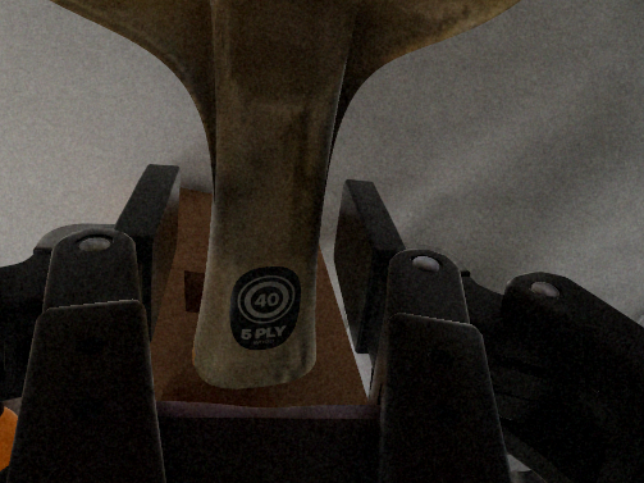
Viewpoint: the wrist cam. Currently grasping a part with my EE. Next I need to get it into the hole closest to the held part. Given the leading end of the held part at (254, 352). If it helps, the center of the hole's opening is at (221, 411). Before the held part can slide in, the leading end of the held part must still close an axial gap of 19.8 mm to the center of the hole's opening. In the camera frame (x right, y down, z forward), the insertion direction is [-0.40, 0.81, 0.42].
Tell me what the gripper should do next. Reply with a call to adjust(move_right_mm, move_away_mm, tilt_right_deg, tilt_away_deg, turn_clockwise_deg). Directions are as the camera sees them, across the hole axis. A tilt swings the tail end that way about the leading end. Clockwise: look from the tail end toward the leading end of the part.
adjust(-0.5, -5.8, 15, 5, 0)

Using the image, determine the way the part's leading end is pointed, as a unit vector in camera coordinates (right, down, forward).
[-0.15, 0.87, 0.48]

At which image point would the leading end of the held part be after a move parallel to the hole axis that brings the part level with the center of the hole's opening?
(231, 397)

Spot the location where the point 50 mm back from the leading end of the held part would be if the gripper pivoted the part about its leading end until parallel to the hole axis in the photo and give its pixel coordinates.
(325, 215)
